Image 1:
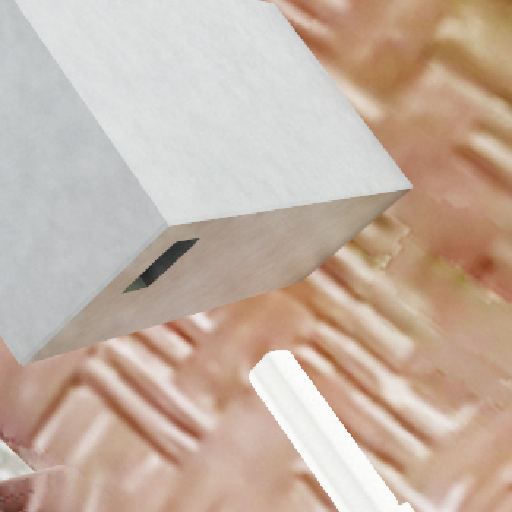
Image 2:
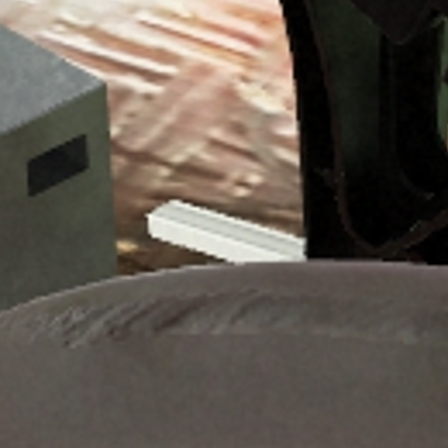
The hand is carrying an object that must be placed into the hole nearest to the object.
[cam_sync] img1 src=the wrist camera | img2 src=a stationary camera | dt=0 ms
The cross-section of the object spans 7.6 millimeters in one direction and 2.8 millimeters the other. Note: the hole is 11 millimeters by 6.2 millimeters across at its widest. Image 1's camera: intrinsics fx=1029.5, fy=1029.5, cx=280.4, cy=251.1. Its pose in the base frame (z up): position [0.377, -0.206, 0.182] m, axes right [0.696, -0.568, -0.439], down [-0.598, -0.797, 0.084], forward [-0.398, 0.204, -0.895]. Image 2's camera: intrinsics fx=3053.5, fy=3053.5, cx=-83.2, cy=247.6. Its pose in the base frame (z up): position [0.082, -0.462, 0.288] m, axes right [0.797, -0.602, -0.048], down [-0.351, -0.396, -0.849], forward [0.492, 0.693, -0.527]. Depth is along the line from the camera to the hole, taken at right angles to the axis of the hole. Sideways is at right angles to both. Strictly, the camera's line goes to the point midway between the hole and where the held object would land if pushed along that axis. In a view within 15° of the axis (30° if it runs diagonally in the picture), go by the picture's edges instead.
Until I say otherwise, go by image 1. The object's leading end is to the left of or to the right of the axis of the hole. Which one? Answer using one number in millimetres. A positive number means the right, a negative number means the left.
4.1
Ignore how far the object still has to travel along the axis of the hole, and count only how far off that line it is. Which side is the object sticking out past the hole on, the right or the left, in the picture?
right
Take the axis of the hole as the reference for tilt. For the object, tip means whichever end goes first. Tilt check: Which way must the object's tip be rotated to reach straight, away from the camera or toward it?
The tip must be rotated 10° toward the camera.
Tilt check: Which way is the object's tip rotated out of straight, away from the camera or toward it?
The tip is rotated 10° away from the camera.
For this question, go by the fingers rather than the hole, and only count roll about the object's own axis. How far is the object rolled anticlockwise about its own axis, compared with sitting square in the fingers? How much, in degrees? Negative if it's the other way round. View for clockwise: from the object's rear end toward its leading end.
1
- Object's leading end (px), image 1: (265, 360)
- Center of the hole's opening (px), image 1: (161, 265)
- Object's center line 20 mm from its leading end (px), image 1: (360, 494)
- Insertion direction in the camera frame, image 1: [-0.57, -0.80, 0.20]
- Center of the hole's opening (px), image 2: (57, 165)
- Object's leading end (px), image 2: (159, 217)
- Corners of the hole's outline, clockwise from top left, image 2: (26, 161), (86, 132), (88, 169), (28, 198)
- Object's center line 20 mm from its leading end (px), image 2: (267, 250)
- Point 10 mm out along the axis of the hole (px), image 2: (103, 192)
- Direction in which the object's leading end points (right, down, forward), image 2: [-0.66, -0.23, 0.72]
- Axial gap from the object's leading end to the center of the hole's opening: 17.7 mm
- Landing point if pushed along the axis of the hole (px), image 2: (77, 168)
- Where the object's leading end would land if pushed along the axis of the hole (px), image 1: (187, 247)
